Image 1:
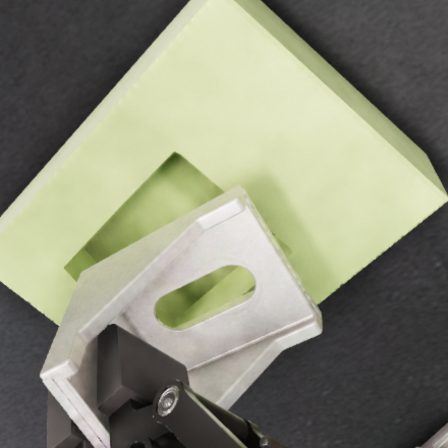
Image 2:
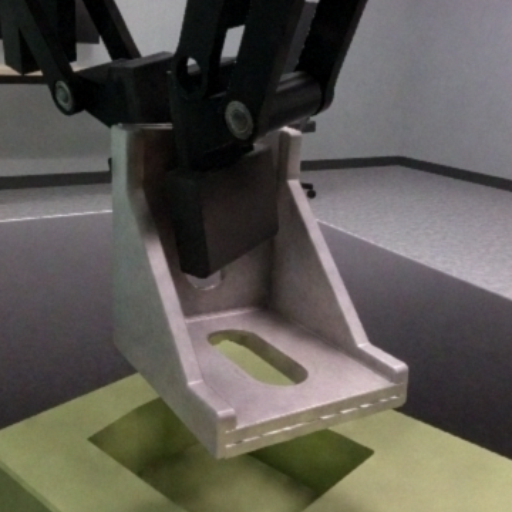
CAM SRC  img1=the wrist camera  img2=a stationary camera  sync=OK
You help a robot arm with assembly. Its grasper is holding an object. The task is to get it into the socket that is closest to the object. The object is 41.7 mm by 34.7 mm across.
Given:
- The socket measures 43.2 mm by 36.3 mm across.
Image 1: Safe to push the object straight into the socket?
Not yet. Twist the object 16.2 degrees counterclockwise, as seen from its back end. Shift the object 6.4 mm left and 3.6 mm away from the camera. Then slide it straight in.
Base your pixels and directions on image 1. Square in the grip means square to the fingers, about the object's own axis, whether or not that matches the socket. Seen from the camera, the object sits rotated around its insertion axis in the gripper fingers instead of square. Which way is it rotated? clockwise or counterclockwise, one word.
clockwise
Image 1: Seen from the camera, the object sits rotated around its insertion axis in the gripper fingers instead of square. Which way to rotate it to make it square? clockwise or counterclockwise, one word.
counterclockwise
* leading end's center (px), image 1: (197, 288)
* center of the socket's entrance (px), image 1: (171, 262)
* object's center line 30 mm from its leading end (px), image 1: (188, 369)
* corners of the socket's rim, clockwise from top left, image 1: (175, 149), (294, 251), (167, 359), (55, 272)
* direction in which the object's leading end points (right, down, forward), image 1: [0.17, -0.47, 0.87]
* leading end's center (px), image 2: (245, 382)
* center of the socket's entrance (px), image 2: (225, 443)
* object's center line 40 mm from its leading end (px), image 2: (262, 147)
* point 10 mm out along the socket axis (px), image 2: (227, 395)
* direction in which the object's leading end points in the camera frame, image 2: [-0.06, 0.96, 0.26]
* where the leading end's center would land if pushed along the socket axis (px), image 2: (241, 465)
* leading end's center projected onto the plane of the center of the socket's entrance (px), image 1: (200, 251)
